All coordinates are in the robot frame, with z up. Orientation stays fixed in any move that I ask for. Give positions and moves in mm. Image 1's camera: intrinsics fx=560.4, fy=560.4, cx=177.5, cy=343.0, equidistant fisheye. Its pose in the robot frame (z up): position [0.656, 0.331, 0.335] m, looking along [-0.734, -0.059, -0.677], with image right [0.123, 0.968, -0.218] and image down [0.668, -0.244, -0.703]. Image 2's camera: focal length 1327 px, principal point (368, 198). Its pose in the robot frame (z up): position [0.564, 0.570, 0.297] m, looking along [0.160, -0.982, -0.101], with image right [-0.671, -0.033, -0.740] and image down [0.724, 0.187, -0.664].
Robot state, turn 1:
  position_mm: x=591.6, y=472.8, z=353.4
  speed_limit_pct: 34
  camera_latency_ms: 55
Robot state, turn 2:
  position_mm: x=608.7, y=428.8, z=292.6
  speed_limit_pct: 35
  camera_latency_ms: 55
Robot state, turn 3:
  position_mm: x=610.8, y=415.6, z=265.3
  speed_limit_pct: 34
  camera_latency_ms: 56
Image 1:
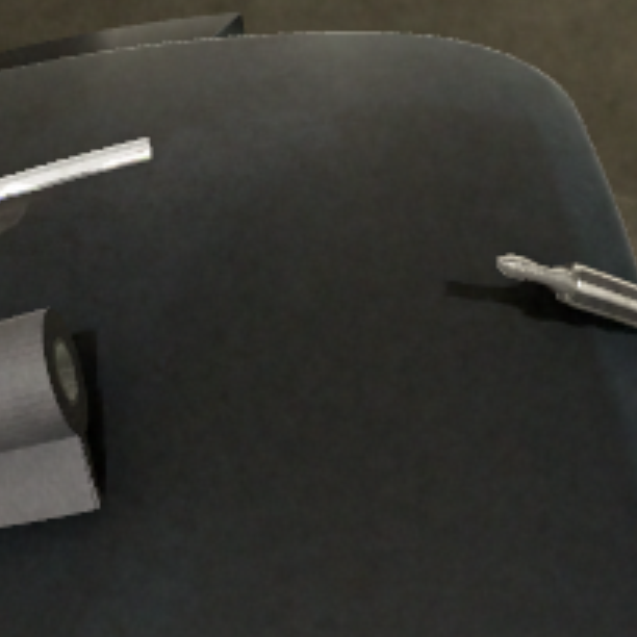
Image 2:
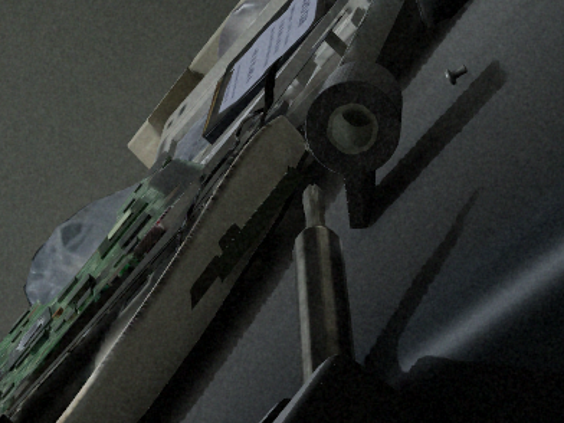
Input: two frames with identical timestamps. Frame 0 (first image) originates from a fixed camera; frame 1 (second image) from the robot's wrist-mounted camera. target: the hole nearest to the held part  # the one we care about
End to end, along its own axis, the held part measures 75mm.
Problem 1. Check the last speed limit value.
34%
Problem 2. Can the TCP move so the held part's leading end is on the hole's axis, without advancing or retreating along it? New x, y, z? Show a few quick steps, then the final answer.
Now at x=610.8, y=415.6, z=265.3
Move by x=-2.0, y=0.0, z=-2.3
x: 610.8 - 2.0 = 608.8
y: 415.6 + 0.0 = 415.6
z: 265.3 - 2.3 = 263.0
Answer: x=608.8, y=415.6, z=263.0
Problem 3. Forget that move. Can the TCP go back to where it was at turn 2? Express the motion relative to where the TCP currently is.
x=-2.1, y=13.2, z=27.3
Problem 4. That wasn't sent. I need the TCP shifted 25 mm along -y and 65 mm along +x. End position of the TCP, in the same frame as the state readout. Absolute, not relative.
x=675.8, y=390.6, z=265.3
